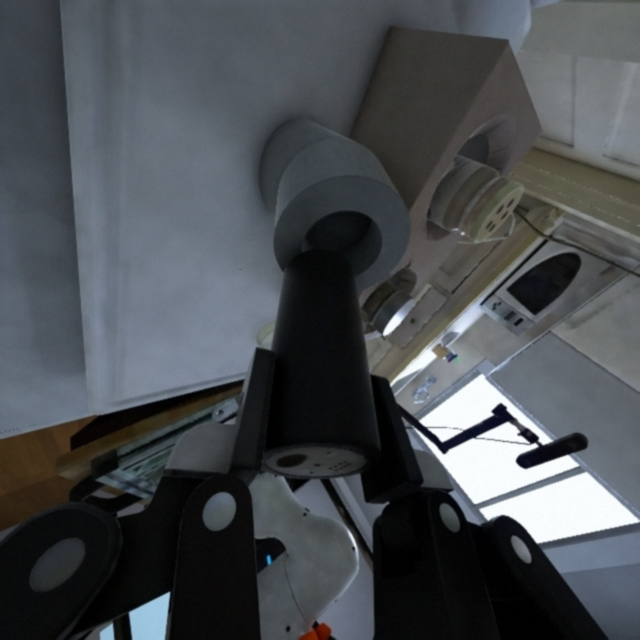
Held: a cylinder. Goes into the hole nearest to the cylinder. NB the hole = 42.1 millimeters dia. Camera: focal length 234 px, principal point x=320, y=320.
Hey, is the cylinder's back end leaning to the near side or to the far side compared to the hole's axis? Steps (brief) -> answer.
Leading end at x=318, y=281
50 mm back along its center line: x=319, y=350
If it were straight, that would be at x=326, y=359
The difference has a component of 8.8 px to the near side
At about 1.16 px/mm, that's 8.8 / 1.16 = 7.6 mm
Its back end leans asin(7.6 / 50) = 9° that way, so its leading end points to the far side
So: near side
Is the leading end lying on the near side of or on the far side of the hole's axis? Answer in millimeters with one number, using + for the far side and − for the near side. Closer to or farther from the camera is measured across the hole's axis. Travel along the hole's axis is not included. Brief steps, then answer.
Leading end at x=318, y=281, hole at x=342, y=249
Gap along the axis ≈ 4.6 mm
Pushed straight in, it lands at x=318, y=276
Its miss has a component of 22.1 px to the far side
Scale that way ≈ 1.43 px/mm
Offset = 22.1 / 1.43 = 15.5 mm
So: 15.5
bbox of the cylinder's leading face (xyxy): [282, 248, 355, 308]
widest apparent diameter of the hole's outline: 82 px
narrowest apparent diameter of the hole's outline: 67 px
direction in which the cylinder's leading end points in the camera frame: [-0.01, -0.69, 0.72]
